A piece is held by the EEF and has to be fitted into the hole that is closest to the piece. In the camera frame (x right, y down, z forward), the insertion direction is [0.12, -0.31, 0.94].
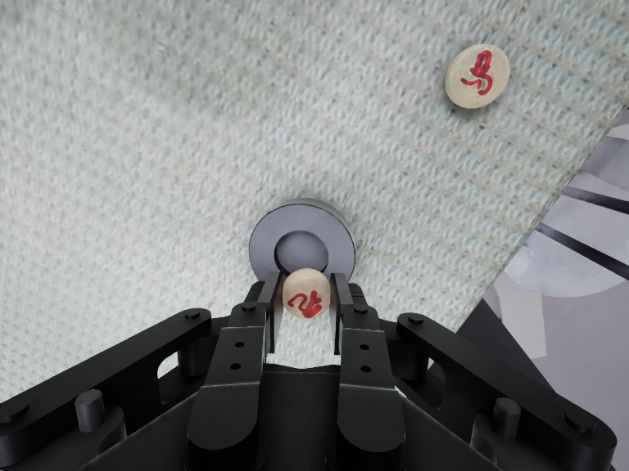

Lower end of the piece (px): [307, 288]
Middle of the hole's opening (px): [300, 256]
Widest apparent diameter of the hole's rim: 55 px
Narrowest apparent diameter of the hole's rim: 50 px
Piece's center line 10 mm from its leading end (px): [306, 298]
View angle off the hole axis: 24°
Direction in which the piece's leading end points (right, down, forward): [0.00, -0.33, 0.94]
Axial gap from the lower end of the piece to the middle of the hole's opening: 7.4 mm
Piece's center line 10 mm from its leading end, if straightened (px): [304, 297]
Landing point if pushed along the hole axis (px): [308, 281]
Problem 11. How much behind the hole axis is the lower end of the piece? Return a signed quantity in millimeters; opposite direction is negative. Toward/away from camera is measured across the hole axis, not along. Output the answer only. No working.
+12.4
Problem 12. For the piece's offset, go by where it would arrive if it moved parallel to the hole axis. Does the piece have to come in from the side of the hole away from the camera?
Yes
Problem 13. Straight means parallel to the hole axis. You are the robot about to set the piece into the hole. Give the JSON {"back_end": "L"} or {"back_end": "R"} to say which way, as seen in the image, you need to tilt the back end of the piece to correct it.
{"back_end": "L"}
